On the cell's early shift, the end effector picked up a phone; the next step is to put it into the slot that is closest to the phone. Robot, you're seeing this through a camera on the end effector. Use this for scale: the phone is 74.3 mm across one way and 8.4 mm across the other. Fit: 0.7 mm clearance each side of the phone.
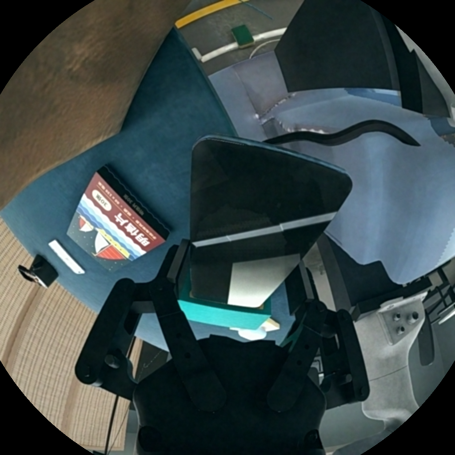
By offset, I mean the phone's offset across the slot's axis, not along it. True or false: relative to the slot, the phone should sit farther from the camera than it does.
True
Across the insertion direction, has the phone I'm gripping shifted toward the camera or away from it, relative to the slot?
It has shifted toward the camera.
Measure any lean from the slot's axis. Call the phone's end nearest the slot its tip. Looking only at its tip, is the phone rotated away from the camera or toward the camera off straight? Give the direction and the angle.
Away from the camera, 6.6°
